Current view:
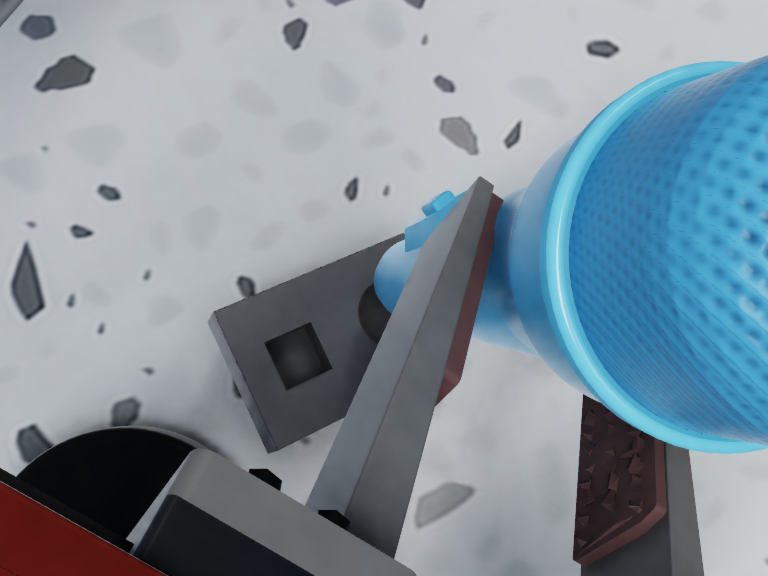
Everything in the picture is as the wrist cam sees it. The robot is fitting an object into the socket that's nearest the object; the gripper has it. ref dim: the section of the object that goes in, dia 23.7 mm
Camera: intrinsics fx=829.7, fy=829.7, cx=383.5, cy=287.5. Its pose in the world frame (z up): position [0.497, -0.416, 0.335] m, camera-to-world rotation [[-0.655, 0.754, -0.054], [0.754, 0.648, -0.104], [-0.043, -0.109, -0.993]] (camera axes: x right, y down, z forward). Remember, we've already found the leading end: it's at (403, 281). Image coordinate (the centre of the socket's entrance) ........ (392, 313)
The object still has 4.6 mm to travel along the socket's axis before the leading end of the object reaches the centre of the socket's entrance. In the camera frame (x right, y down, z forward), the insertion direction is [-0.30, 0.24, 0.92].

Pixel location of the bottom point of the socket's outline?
(392, 347)
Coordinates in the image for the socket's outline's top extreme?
(392, 278)
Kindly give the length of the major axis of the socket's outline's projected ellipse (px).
71
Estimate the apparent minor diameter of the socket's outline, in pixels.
65
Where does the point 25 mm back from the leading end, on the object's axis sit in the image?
(418, 279)
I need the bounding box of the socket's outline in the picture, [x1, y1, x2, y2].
[358, 279, 425, 347]
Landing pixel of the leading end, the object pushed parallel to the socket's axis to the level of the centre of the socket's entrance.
(399, 284)
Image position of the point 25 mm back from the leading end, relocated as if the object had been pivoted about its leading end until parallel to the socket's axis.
(426, 263)
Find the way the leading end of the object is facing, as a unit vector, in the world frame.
[0.08, -0.24, -0.97]
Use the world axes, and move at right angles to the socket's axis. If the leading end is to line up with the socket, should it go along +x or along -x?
+x
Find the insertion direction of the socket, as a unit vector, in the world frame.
[0.33, -0.17, -0.93]
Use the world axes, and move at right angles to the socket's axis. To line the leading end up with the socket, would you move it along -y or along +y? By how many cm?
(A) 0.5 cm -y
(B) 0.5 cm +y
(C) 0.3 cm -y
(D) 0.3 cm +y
B
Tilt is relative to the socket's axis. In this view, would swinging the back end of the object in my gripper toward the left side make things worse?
Yes
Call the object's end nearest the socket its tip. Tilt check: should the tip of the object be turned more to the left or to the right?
left
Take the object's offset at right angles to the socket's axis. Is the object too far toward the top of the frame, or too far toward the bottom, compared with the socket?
Too far toward the top
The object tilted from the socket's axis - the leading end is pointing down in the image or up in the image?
up
